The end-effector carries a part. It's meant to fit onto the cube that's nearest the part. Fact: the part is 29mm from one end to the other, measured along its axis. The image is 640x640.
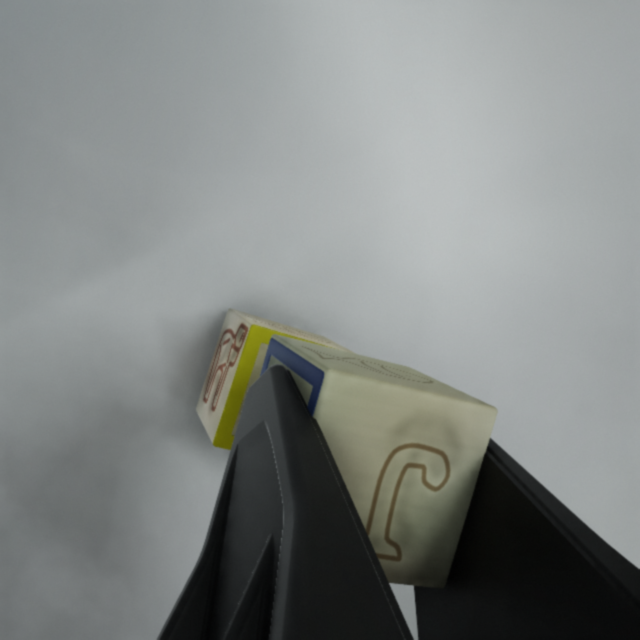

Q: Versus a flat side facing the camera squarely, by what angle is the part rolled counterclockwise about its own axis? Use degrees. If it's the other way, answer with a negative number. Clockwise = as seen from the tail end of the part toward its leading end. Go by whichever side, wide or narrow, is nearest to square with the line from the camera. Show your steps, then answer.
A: Across its leading end, its midline runs from (301, 499) to (343, 350)
Square to the camera, that would run from (269, 486) to (373, 366)
So it's rolled about 28° counterclockwise
So: 28
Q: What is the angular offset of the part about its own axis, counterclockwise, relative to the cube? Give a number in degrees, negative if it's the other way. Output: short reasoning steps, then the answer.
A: Across its leading end, its midline runs from (301, 499) to (343, 350)
Matched to the cube, that would run from (298, 499) to (346, 351)
So it's rolled about 2° counterclockwise
So: 2
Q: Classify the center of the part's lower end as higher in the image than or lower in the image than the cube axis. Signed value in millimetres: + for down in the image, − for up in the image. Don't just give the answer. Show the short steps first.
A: Leading end at (322, 425), cube at (291, 400)
Gap along the axis ≈ 31.6 mm
Pushed straight on, it lands at (278, 384)
Its miss has a component of 17.2 px up in the image
Scale that way ≈ 4.2 px/mm
Offset = 17.2 / 4.2 = 4.1 mm
So: -4.1
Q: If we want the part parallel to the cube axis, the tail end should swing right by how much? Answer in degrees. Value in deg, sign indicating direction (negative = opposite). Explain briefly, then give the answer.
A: Leading end at (322, 425)
20 mm back along its center line: (365, 463)
If it were straight, that would be at (363, 463)
The difference has a component of 1.9 px right
At about 5.99 px/mm, that's 1.9 / 5.99 = 0.3 mm
Its tail end leans asin(0.3 / 20) = 1° that way, so its leading end points left
So: -1
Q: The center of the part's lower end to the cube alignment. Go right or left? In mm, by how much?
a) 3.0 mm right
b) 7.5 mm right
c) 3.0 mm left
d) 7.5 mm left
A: a
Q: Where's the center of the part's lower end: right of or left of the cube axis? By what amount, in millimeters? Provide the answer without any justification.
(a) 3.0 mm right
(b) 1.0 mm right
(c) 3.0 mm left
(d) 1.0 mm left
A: c
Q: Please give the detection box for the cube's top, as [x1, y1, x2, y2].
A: [211, 323, 366, 472]
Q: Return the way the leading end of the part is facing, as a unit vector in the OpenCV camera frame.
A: [-0.33, -0.15, 0.93]
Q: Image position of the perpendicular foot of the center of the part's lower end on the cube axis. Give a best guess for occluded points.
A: (337, 445)
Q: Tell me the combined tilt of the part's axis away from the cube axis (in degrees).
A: 1
